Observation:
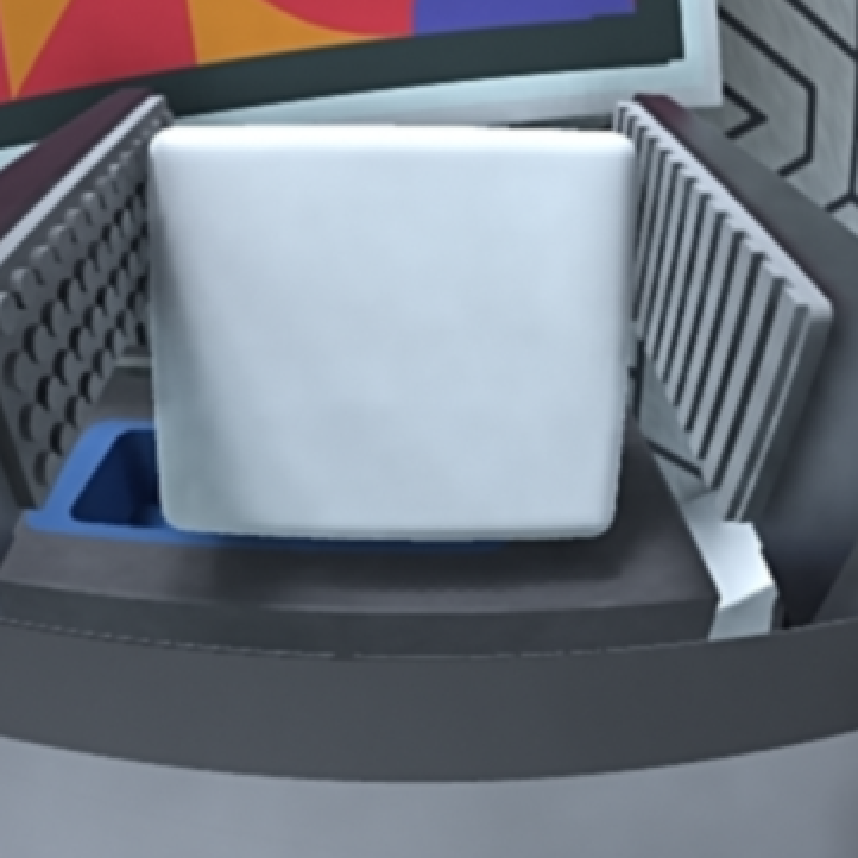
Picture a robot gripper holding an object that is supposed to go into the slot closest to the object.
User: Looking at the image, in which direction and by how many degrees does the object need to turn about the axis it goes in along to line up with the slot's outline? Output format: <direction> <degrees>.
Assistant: clockwise 1.6

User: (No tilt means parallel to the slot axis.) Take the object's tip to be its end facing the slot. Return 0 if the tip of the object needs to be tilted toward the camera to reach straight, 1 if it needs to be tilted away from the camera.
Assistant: 1

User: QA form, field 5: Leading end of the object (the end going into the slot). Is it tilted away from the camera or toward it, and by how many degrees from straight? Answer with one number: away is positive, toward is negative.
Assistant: -11.4°

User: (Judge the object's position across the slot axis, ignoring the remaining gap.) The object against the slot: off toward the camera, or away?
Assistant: toward the camera

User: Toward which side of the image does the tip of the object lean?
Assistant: Left

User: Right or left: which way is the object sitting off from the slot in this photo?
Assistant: right

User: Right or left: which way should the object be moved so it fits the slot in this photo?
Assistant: left
